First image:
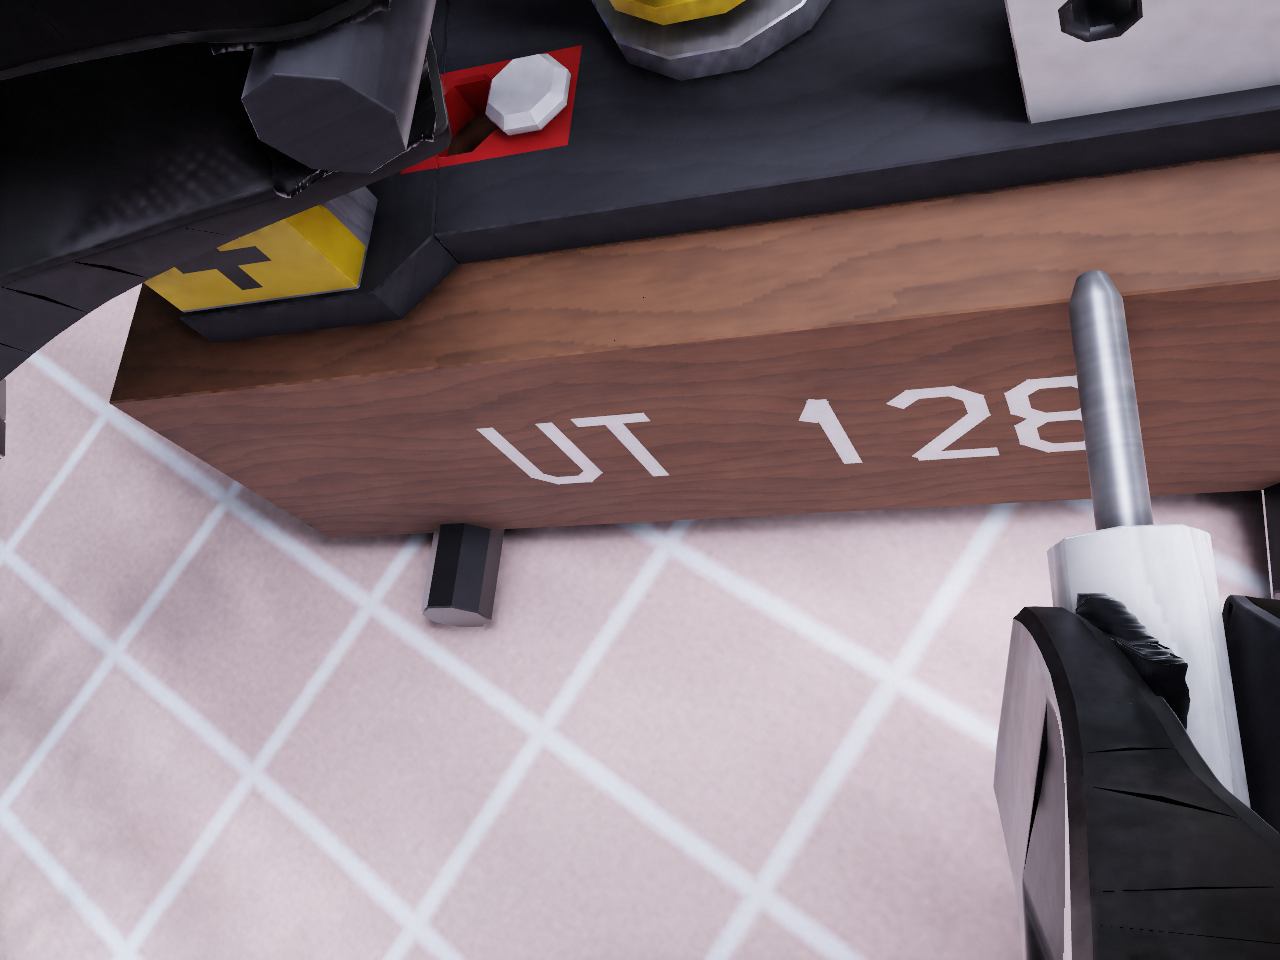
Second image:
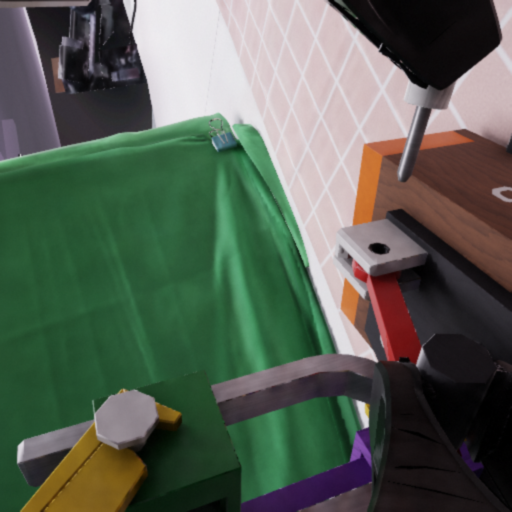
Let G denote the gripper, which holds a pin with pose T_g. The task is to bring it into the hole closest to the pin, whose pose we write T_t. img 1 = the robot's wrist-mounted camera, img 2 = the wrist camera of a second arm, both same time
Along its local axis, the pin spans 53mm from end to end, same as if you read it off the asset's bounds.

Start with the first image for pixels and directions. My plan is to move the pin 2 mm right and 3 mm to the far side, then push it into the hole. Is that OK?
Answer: Not yet. That move goes the wrong way. Tilt the pin's back end 5° left and 10° to the near side, pivoting on its leading end. Shift the pin 2 mm right and 3 mm to the near side. Then slide it straight in.
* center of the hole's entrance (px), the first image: (1100, 12)
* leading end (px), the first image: (1091, 274)
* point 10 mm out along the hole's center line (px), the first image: (1103, 91)
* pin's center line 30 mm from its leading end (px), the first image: (1131, 581)
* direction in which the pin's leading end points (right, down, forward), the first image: [-0.03, -0.97, 0.25]
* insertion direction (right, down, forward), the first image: [0.10, -0.92, 0.38]
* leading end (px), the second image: (401, 181)
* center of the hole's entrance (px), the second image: (379, 248)
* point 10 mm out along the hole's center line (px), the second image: (383, 226)
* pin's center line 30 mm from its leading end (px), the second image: (428, 92)
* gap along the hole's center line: 29 mm
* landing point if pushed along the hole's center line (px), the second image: (388, 250)
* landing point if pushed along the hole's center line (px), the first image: (1082, 34)
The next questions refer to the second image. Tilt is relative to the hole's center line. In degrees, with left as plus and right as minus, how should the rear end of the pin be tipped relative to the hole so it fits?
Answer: +5°
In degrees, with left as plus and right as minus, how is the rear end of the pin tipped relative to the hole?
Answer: -5°
